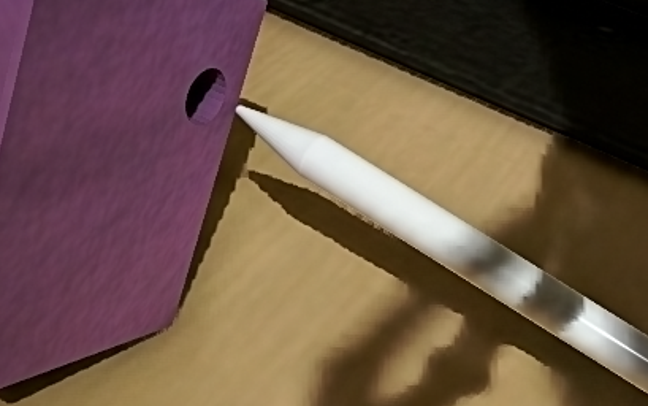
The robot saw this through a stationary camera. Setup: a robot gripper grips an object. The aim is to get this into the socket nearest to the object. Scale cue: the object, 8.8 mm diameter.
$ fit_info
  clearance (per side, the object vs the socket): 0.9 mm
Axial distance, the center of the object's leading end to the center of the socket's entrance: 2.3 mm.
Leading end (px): [237, 108]
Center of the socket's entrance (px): [206, 97]
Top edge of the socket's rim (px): [217, 69]
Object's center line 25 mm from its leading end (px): [350, 179]
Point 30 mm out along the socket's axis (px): [356, 160]
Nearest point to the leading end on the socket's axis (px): [217, 101]
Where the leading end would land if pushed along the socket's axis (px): [226, 103]
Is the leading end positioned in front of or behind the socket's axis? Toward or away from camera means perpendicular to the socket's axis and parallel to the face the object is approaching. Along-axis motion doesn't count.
Behind
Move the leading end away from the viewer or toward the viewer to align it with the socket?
Toward
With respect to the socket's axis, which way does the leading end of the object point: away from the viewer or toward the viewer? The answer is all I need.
Toward
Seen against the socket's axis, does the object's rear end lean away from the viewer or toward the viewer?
Away
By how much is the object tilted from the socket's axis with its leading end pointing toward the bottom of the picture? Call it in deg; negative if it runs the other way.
-9
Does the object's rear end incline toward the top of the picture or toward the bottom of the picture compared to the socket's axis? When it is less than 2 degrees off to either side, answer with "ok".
Down
